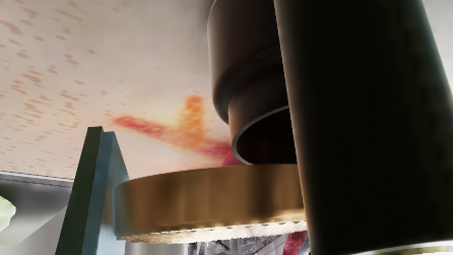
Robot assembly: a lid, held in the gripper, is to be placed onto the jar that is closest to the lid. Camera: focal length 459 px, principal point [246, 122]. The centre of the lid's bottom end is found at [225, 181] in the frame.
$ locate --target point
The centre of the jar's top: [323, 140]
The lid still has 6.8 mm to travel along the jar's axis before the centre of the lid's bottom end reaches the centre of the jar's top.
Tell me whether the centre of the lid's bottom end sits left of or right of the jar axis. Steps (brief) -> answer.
Leading end at [225, 181], jar at [323, 140]
Gap along the axis ≈ 6.8 mm
Pushed straight on, it lands at [223, 156]
Its miss has a component of 101.4 px left
Scale that way ≈ 3.92 px/mm
Offset = 101.4 / 3.92 = 25.9 mm
=> left

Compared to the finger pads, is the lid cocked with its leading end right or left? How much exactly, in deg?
0°

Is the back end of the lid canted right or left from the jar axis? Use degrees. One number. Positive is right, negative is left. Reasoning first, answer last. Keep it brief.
Leading end at [225, 181]
10 mm back along its center line: [228, 221]
If it were straight, that would be at [227, 220]
The difference has a component of 1.0 px left
At about 4.04 px/mm, that's 1.0 / 4.04 = 0.2 mm
Its back end leans asin(0.2 / 10) = 1° that way, so its leading end points right
=> -1

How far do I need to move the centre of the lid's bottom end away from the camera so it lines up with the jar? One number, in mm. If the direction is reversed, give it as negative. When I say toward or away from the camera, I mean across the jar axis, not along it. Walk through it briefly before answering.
Leading end at [225, 181], jar at [323, 140]
Gap along the axis ≈ 6.8 mm
Pushed straight on, it lands at [223, 156]
Its miss has a component of 4.6 px farther from the camera
Scale that way ≈ 1.45 px/mm
Offset = 4.6 / 1.45 = 3.2 mm
=> -3.2

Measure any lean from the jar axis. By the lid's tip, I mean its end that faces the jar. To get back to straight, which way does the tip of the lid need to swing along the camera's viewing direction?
Away from the camera

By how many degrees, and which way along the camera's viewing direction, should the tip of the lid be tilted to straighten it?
12° away from the camera
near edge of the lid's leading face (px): [207, 167]
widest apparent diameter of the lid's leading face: 222 px
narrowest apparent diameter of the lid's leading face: 26 px
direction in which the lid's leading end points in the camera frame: [-0.08, -0.97, 0.23]
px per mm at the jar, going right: 4.0
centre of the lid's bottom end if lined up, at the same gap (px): [327, 165]
